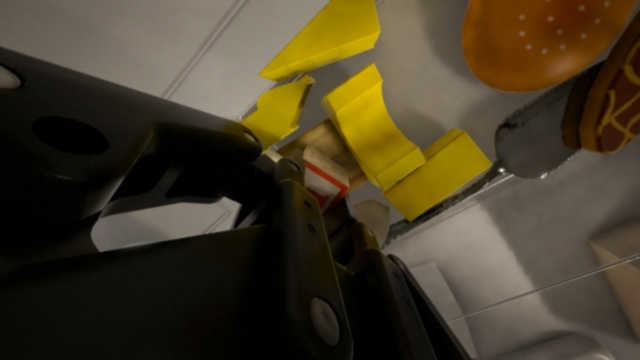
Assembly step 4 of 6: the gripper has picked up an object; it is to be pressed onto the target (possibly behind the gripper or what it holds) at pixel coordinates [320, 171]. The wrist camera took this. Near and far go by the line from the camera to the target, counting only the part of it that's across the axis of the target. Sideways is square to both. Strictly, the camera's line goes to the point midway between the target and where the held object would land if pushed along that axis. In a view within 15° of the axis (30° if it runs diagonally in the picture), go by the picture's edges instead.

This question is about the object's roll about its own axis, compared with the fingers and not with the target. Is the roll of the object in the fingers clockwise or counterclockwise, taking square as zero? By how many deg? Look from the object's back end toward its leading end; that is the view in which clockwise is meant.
Counterclockwise, 10°
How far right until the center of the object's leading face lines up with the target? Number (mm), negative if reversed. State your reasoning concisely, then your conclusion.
Leading end at [315, 174], target at [320, 171]
Gap along the axis ≈ 3.0 mm
Pushed straight on, it lands at [316, 173]
Its miss has a component of 3.4 px left
Scale that way ≈ 1.45 px/mm
Offset = 3.4 / 1.45 = 2.3 mm
=> 2.3
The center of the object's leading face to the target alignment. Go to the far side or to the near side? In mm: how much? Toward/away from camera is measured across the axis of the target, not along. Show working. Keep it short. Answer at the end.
Leading end at [315, 174], target at [320, 171]
Gap along the axis ≈ 3.0 mm
Pushed straight on, it lands at [316, 173]
Its miss has a component of 3.5 px to the far side
Scale that way ≈ 1.36 px/mm
Offset = 3.5 / 1.36 = 2.6 mm
=> Near side, 2.6 mm
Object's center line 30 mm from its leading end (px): [311, 193]
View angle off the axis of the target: 20°
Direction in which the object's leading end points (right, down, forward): [0.05, -0.36, 0.93]
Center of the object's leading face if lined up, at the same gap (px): [320, 172]
